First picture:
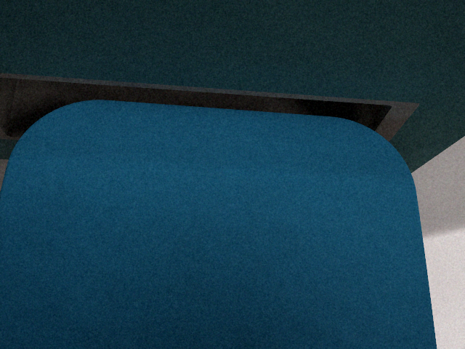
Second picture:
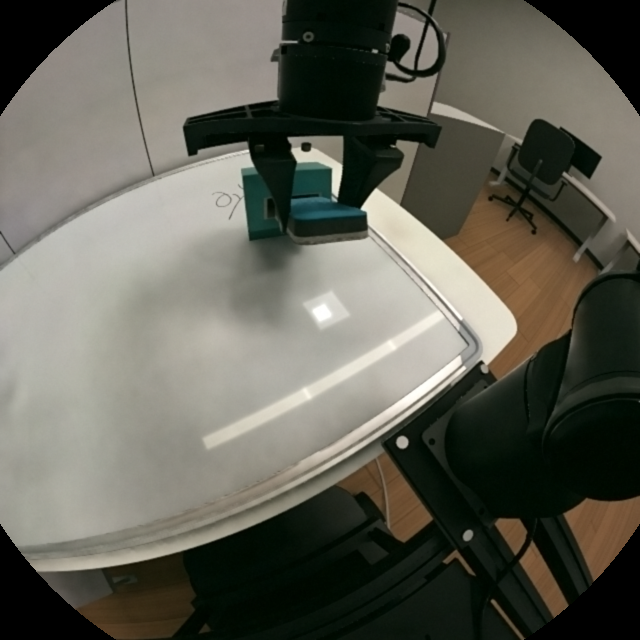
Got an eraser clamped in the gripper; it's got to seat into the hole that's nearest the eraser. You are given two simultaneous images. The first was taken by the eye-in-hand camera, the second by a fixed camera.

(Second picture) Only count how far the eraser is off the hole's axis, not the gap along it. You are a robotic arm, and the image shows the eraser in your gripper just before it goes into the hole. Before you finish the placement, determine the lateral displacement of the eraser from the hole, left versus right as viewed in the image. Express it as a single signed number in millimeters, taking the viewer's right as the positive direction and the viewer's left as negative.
+4.6 mm
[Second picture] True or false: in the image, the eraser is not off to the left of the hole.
True
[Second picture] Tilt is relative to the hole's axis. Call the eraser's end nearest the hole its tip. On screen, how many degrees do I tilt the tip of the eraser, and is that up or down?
9°, up
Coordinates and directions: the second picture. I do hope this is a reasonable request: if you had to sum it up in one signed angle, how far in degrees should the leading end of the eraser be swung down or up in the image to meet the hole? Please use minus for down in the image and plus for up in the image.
+9°
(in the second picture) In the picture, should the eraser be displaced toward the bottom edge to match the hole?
No
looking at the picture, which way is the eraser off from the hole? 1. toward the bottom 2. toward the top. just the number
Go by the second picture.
1
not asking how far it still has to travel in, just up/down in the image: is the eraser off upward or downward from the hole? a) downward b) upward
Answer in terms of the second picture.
a
